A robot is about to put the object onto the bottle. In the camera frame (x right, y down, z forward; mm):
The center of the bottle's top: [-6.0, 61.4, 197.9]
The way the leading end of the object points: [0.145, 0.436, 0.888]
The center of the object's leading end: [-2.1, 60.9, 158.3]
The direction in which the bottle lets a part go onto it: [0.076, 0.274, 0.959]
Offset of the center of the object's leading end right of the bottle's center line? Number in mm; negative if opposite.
+6.9

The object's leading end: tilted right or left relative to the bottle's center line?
right

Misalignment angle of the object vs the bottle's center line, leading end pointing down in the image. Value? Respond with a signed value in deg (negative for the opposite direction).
+10

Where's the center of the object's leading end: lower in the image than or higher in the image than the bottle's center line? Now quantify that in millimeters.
lower, 10.4 mm
